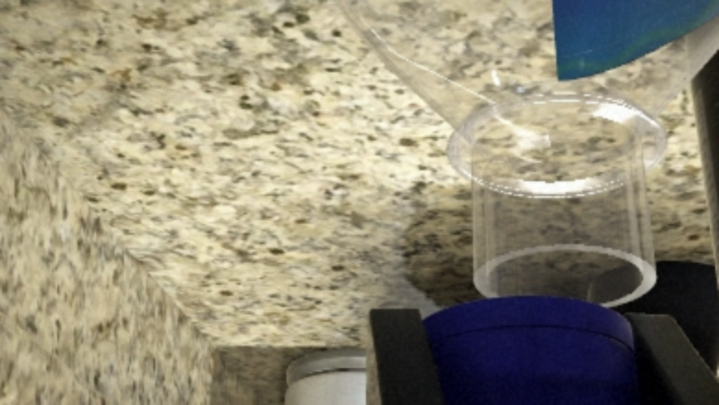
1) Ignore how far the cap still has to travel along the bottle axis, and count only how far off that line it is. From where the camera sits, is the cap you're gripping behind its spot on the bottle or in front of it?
In front
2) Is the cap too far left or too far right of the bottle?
left
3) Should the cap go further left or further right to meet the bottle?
right
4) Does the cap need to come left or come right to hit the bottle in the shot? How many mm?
Right, 6.5 mm
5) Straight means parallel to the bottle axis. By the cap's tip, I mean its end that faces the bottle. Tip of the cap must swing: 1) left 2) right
2
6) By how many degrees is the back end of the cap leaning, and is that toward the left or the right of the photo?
1.9°, toward the right.
